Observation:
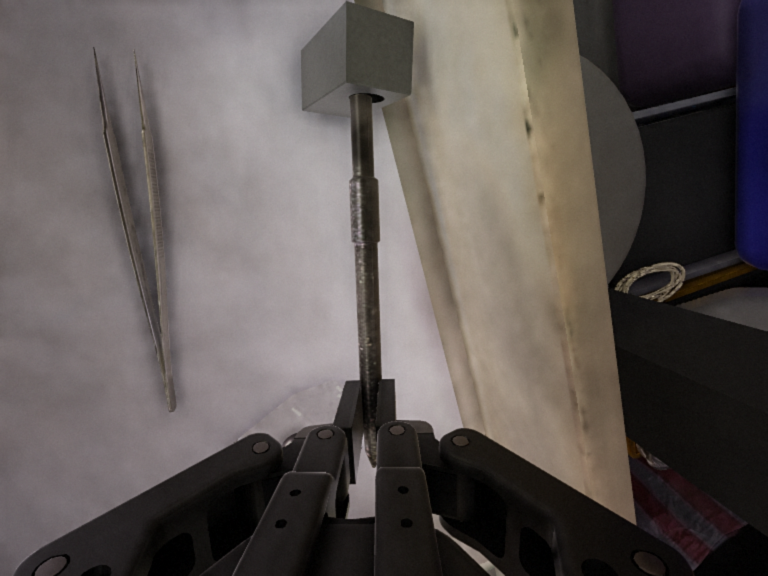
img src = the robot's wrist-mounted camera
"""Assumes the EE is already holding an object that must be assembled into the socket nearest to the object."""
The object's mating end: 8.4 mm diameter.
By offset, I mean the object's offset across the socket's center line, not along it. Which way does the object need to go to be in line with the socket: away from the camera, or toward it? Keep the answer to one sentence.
It needs to go away from the camera.
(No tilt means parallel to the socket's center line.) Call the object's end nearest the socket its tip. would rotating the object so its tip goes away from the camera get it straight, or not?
no
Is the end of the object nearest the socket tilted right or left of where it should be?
left
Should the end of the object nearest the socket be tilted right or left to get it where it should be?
right
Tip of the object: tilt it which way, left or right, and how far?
3° to the right
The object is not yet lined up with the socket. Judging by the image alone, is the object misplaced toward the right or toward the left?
Toward the left
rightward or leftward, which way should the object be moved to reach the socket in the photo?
rightward
